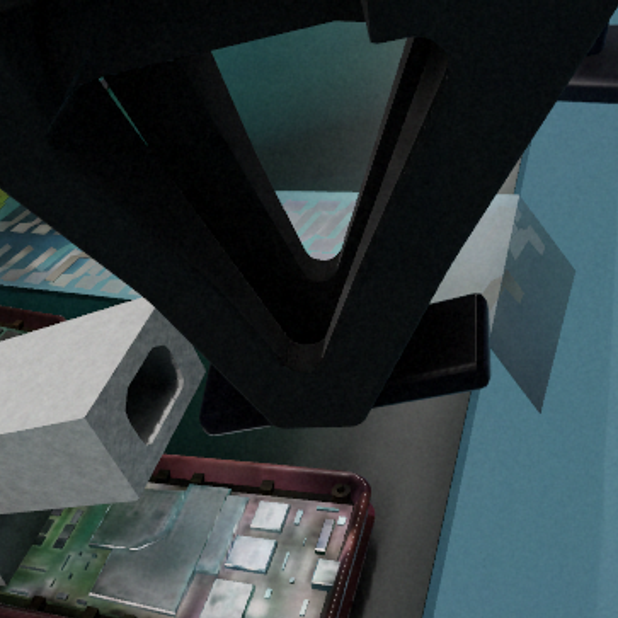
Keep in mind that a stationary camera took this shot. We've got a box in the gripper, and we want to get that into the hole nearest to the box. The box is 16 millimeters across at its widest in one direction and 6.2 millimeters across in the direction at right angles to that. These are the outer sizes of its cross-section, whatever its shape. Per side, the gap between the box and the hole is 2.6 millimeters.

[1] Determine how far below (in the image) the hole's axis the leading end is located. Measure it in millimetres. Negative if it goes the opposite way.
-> 2.9
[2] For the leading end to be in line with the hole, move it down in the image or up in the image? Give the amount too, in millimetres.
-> up, 2.9 mm
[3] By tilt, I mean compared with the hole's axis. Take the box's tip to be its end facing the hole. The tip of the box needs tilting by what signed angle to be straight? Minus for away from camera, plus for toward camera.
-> -6°
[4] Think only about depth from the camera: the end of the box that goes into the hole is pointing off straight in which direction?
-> Toward the camera
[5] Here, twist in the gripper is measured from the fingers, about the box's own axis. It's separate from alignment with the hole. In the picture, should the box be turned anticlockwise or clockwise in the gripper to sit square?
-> clockwise
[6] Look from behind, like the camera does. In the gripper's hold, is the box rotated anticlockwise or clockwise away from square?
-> It's rotated anticlockwise by 6 degrees.
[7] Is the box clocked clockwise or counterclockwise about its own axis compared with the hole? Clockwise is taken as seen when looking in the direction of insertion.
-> counterclockwise
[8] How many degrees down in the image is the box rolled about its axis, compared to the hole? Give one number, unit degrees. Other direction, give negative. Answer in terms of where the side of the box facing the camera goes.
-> 12
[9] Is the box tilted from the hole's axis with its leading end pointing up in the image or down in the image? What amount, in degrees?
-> down, 1°
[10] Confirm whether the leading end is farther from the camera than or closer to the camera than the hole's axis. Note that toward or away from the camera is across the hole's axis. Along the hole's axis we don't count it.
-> closer
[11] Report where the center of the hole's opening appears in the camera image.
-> (154, 391)
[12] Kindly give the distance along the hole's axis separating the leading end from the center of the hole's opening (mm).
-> 11.9 mm
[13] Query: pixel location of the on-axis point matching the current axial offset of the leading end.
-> (207, 379)
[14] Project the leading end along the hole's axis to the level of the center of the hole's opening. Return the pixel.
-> (154, 407)
